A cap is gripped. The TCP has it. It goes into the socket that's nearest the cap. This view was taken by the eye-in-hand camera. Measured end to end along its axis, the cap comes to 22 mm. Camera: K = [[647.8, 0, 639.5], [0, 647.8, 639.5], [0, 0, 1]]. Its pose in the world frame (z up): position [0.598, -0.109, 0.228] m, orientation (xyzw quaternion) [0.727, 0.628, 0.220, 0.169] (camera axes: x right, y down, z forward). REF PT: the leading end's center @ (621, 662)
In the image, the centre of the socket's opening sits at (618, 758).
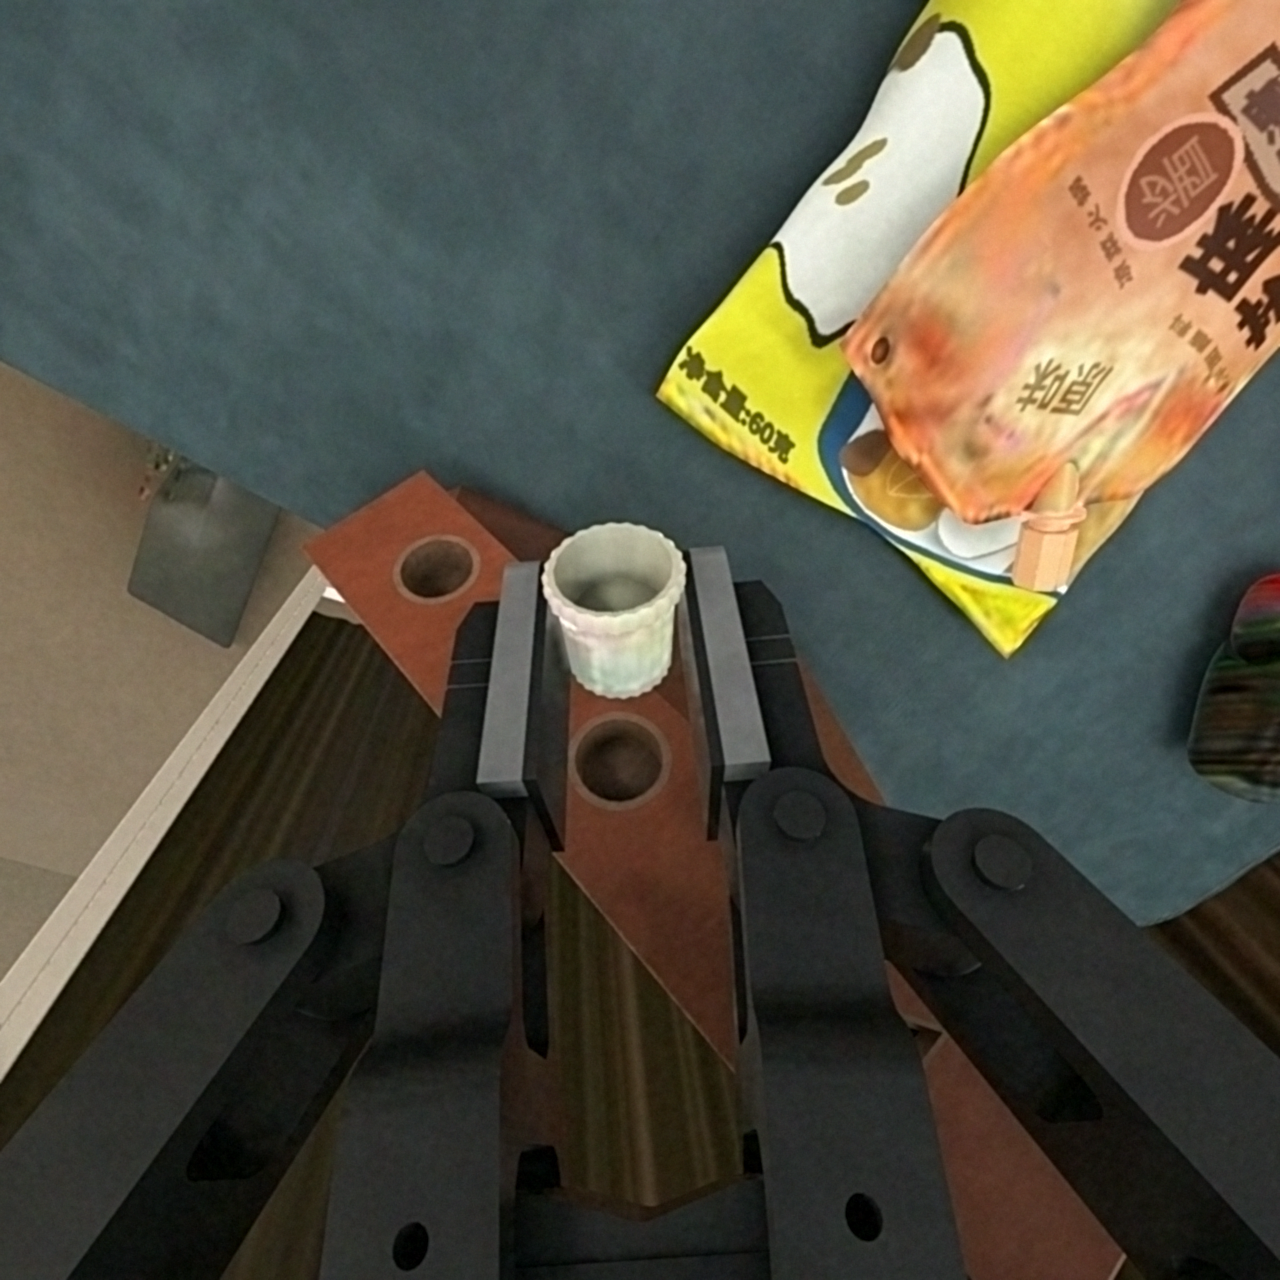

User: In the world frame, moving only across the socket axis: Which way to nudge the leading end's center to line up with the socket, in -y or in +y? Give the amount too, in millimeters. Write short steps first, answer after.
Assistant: Move right ≈ -3.8 mm, along [-0.02, 1.00, -0.04]
Move away from the camera ≈ -3.5 mm, along [-0.47, -0.04, -0.88]
y: -3.8 × 1.0 + -3.5 × -0.04 = -3.7 mm
So: 3.7 mm -y
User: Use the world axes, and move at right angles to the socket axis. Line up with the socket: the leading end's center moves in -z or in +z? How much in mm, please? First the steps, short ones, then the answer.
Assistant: Move right ≈ -3.8 mm, along [-0.02, 1.00, -0.04]
Move away from the camera ≈ -3.5 mm, along [-0.47, -0.04, -0.88]
z: -3.8 × -0.04 + -3.5 × -0.88 = 3.2 mm
So: 3.2 mm +z
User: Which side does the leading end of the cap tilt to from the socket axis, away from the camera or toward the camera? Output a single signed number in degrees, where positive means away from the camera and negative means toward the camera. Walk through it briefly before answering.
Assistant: If it were straight, the cap would be seen about 28° from end-on
It's seen about 37° from end-on
Its back end leans 37 - 28 = 9° away from the camera, so its leading end points toward the camera
So: -9
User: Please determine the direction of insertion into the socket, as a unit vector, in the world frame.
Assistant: [0.88, 0.00, -0.47]
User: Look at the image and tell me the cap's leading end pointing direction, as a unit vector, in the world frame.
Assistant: [0.95, -0.02, -0.32]
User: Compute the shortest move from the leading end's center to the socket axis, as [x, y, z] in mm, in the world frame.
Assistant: [1.7, -3.7, 3.2]
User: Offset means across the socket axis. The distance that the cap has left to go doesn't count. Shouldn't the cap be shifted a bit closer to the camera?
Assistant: Yes
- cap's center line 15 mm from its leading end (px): (612, 600)
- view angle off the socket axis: 20°
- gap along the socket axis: 34.9 mm
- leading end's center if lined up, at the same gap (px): (601, 685)
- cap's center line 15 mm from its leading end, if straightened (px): (613, 614)
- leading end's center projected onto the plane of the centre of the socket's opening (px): (633, 739)
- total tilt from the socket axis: 9°
